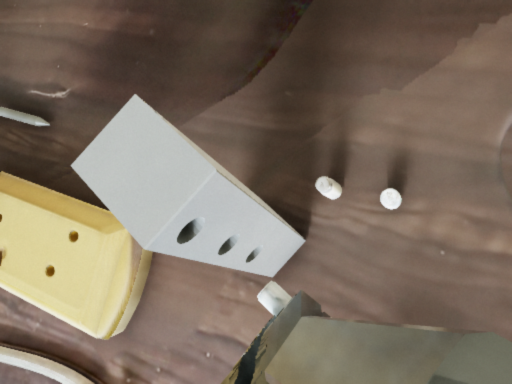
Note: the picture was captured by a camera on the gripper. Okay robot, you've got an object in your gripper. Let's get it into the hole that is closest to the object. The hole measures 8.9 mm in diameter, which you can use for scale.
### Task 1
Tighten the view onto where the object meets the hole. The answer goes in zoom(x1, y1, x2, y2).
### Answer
zoom(140, 200, 280, 340)
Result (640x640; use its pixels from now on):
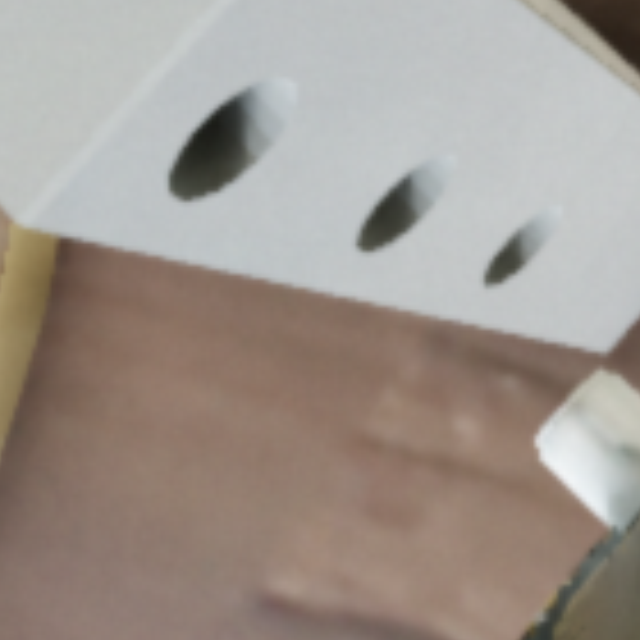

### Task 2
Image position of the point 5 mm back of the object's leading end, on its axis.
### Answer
(630,465)

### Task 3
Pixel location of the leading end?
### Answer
(569,406)

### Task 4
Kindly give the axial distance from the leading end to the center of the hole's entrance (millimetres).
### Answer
19.7 mm

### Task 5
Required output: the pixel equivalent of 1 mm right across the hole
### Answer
14.8

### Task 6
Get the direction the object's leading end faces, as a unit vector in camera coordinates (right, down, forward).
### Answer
[-0.72, -0.64, 0.27]

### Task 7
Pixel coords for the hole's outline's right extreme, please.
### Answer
(453,156)

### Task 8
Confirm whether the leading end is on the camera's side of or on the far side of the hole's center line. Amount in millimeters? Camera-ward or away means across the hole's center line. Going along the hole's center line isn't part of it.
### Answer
camera's side, 9.7 mm

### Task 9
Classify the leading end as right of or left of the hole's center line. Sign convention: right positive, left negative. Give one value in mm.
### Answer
-1.7

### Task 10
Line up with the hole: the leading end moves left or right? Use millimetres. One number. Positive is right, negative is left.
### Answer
1.7

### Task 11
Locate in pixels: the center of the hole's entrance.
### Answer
(407,203)

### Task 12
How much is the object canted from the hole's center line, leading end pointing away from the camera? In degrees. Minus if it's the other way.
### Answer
-5

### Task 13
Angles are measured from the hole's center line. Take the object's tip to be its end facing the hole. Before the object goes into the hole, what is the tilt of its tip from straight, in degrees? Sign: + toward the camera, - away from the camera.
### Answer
+5°

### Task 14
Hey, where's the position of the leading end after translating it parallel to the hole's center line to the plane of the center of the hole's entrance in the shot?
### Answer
(353,186)

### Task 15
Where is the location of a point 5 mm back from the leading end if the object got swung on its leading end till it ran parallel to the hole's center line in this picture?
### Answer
(627,466)
